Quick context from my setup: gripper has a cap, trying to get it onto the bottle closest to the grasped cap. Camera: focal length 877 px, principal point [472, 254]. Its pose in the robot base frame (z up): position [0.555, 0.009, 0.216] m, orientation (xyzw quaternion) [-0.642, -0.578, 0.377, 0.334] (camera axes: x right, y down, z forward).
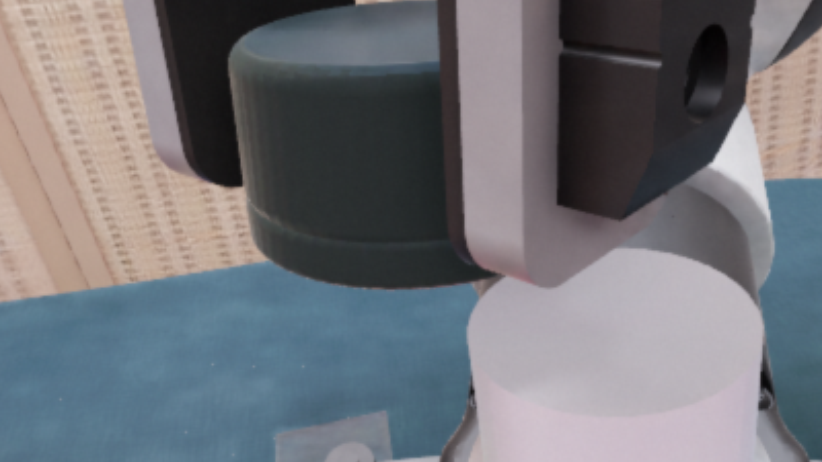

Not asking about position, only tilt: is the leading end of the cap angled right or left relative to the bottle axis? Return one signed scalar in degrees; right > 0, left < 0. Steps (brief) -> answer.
Leading end at [421, 214]
10 mm back along its center line: [413, 112]
If it were straight, that would be at [407, 115]
The difference has a component of 5.5 px right
At about 11.09 px/mm, that's 5.5 / 11.09 = 0.5 mm
Its tail end leans asin(0.5 / 10) = 3° that way, so its leading end points left
=> -3

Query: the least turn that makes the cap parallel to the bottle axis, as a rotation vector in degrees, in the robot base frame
[3, 4, 0]

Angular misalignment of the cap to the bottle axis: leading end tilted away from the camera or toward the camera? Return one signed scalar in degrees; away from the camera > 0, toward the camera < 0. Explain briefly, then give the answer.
If it were straight, the cap would be seen about 64° from end-on
It's seen about 67° from end-on
Its tail end leans 67 - 64 = 3° away from the camera, so its leading end points toward the camera
=> -3

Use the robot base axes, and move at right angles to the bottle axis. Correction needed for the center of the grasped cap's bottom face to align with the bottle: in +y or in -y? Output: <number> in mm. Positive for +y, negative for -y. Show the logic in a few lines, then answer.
Move right ≈ 16.9 mm, along [0.05, 1.00, 0.00]
Move away from the camera ≈ -6.5 mm, along [-1.00, 0.05, 0.00]
y: 16.9 × 1.0 + -6.5 × 0.05 = 16.6 mm
=> 16.6

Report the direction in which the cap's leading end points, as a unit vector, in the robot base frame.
[0.07, -0.05, -1.00]

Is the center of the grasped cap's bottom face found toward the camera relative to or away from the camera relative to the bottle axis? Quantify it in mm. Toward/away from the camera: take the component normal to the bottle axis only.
Away, 6.5 mm

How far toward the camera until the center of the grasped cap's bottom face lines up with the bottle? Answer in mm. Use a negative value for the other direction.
6.5

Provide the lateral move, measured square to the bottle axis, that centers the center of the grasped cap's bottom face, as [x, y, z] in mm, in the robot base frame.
[7.3, 16.5, 0.0]

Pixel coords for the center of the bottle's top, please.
[611, 319]

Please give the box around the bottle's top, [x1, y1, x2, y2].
[466, 248, 762, 414]

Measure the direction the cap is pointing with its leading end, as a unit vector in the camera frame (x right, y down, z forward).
[0.05, 0.90, 0.43]

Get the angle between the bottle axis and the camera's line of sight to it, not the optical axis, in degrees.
56 deg

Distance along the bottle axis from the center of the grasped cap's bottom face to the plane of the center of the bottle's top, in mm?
9.3 mm

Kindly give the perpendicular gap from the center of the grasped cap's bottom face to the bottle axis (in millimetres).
18.1 mm
